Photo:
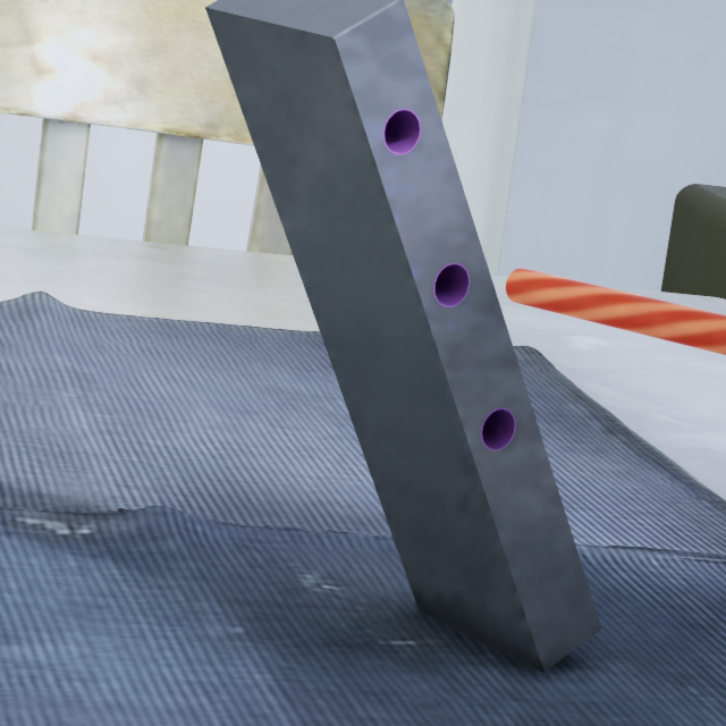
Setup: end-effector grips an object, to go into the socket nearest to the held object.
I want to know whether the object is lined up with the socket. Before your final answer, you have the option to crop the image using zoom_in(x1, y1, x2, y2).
zoom_in(400, 140, 620, 360)
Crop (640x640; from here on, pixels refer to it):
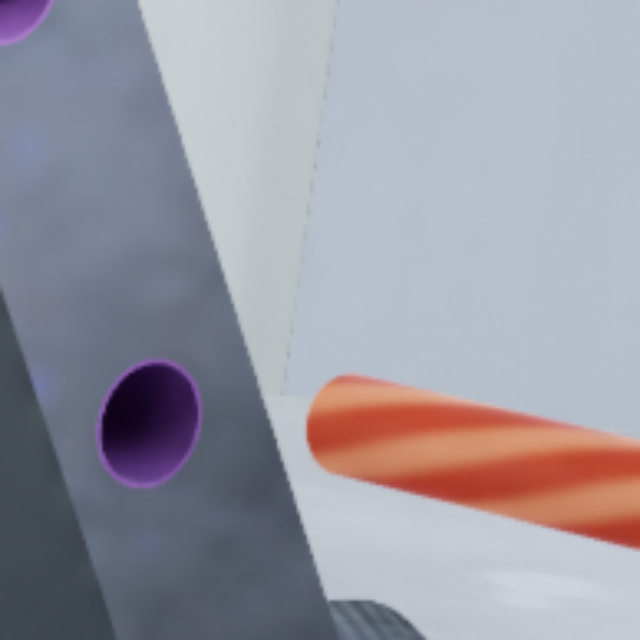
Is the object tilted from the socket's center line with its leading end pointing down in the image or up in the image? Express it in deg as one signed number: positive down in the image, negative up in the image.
3
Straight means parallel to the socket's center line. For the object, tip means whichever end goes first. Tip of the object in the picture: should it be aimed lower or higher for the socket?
higher
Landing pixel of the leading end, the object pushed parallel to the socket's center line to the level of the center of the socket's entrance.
x=168, y=365
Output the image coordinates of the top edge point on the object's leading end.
x=357, y=373
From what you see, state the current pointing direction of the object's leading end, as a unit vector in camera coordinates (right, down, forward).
[-0.59, -0.18, 0.78]
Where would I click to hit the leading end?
x=342, y=423
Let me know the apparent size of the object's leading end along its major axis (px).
103 px
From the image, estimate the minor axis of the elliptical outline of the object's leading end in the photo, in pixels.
77 px
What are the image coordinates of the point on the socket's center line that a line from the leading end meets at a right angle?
x=323, y=482
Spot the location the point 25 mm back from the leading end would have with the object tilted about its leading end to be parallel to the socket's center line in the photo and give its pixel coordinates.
x=538, y=487
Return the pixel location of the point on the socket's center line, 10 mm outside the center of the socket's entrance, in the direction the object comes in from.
x=221, y=448
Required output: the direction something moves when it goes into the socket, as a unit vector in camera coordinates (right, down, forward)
[-0.59, -0.23, 0.78]
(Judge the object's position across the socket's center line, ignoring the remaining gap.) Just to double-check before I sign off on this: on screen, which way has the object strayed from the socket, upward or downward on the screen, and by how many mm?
Upward, 5.2 mm
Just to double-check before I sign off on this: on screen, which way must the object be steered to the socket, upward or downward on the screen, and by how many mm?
Downward, 5.2 mm
